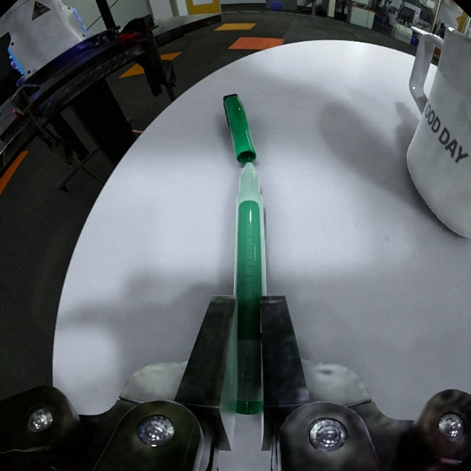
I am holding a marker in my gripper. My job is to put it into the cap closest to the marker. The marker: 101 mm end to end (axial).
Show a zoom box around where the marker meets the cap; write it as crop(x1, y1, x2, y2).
crop(200, 120, 300, 220)
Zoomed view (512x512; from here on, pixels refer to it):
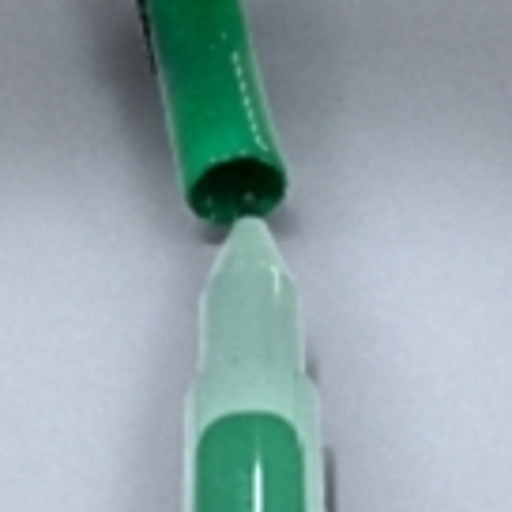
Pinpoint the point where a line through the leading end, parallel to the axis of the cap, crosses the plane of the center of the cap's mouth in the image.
(241, 169)
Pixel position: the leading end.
(248, 192)
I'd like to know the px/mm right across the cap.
10.4
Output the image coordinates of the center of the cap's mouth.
(237, 191)
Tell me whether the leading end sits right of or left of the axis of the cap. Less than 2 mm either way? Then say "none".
none
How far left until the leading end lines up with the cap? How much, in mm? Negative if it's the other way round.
+1
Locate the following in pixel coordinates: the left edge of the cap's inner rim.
(191, 203)
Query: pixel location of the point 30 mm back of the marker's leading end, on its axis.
(253, 452)
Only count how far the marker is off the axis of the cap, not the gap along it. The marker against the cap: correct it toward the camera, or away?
away
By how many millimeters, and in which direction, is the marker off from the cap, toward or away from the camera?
3 mm toward the camera
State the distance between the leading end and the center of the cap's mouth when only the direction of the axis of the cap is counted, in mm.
3 mm
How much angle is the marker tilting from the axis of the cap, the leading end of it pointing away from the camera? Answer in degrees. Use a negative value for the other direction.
+8
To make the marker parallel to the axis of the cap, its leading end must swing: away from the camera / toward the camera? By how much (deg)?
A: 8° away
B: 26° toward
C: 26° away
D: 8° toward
D
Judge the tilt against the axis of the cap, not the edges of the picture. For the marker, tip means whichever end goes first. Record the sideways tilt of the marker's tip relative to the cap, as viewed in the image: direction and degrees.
Right, 9°
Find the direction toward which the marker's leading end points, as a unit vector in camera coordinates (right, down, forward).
[0.02, -0.87, 0.49]
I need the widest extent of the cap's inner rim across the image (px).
93 px
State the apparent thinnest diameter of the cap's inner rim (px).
62 px
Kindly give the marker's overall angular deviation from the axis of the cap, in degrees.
12°
